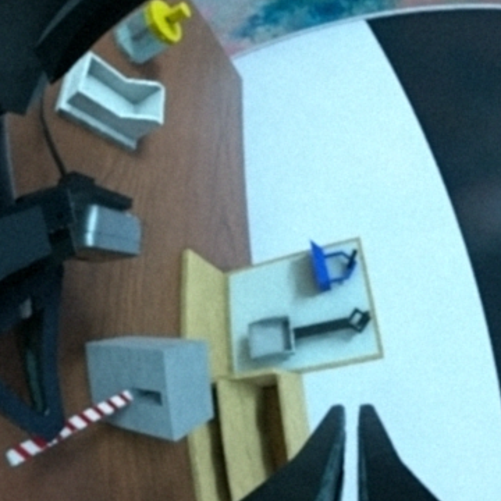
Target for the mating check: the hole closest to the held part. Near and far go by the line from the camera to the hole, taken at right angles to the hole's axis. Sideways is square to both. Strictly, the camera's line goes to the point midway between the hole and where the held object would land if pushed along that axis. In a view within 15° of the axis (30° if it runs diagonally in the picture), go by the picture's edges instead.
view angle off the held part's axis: 52 degrees
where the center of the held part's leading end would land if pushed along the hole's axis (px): (131, 396)
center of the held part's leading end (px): (128, 397)
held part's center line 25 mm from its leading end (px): (102, 410)
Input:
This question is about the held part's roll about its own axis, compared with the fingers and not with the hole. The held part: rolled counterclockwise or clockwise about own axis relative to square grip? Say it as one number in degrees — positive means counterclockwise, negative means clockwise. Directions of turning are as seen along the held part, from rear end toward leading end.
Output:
28
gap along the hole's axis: 3.1 mm
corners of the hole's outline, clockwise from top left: (131, 386), (160, 392), (162, 406), (132, 400)
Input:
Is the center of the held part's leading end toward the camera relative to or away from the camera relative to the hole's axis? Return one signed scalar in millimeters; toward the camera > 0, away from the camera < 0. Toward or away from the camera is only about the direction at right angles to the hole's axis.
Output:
-13.8
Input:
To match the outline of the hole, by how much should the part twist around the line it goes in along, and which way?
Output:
Clockwise, 29°.
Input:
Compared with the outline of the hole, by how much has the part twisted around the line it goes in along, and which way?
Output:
Anticlockwise, 29°.
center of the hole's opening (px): (146, 396)
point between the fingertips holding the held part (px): (52, 431)
